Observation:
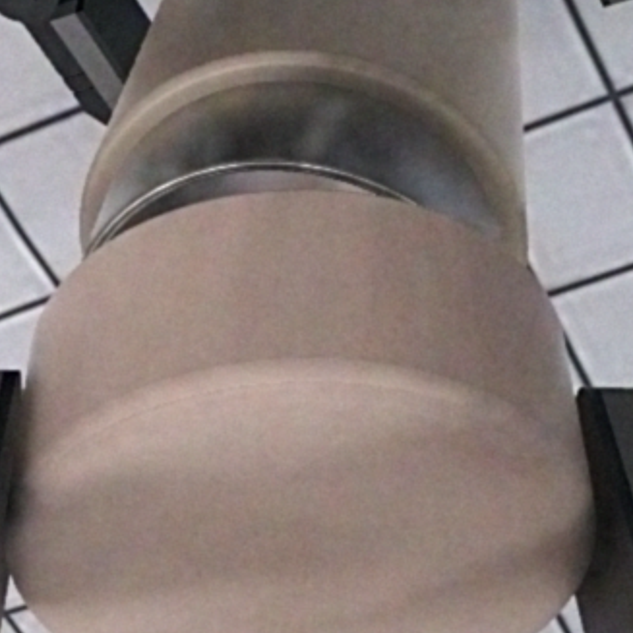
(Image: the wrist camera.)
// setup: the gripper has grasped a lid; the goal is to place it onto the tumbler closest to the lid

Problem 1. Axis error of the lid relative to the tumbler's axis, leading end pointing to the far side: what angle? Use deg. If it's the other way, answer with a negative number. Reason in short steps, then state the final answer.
Leading end at (298, 373)
20 mm back along its center line: (301, 521)
If it were straight, that would be at (278, 494)
The difference has a component of 26.5 px to the far side
At about 6.85 px/mm, that's 26.5 / 6.85 = 3.9 mm
Its tail end leans asin(3.9 / 20) = 11° that way, so its leading end points to the near side
=> -11

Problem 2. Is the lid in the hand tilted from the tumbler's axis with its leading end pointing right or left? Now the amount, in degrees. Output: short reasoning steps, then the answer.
Leading end at (298, 373)
20 mm back along its center line: (301, 521)
If it were straight, that would be at (278, 494)
The difference has a component of 27.5 px right
At about 9.19 px/mm, that's 27.5 / 9.19 = 3.0 mm
Its tail end leans asin(3.0 / 20) = 9° that way, so its leading end points left
=> Left, 9°

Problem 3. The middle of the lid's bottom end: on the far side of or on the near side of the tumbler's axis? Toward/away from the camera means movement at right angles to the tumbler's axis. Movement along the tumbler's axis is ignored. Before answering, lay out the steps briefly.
Leading end at (298, 373), tumbler at (283, 345)
Gap along the axis ≈ 13.2 mm
Pushed straight on, it lands at (309, 305)
Its miss has a component of 43.4 px to the near side
Scale that way ≈ 6.24 px/mm
Offset = 43.4 / 6.24 = 7.0 mm
=> Near side
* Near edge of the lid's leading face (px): (341, 187)
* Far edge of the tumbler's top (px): (255, 507)
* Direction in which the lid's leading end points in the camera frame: [-0.03, -0.63, 0.78]
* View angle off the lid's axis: 52°
